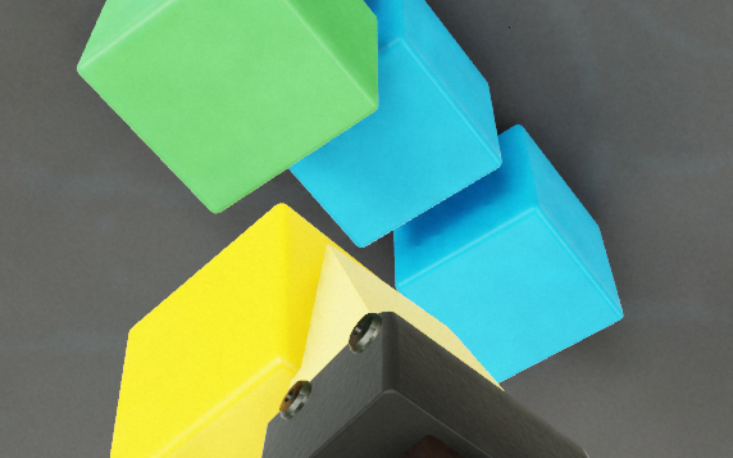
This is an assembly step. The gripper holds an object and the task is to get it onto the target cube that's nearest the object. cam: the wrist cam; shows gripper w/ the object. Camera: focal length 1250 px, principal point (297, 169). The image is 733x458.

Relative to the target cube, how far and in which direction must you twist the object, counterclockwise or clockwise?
Twist it 7.9° clockwise.

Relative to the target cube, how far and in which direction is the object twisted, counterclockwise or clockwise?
It's twisted 7.9° counterclockwise.

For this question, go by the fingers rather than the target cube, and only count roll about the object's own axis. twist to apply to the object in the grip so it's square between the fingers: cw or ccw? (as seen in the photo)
ccw

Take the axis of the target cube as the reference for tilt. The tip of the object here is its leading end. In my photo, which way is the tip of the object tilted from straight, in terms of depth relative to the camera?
Toward the camera

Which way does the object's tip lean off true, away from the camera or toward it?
Toward

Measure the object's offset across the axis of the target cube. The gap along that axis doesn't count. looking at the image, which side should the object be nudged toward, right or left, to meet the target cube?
right

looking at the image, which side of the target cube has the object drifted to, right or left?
left

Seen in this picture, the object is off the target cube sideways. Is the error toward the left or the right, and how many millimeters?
Toward the left, 13.2 mm

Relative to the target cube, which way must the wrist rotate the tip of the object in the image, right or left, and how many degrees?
Right, 3.5 degrees

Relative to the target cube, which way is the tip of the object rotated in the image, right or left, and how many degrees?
Left, 3.5 degrees

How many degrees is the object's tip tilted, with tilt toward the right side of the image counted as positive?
-3.5°
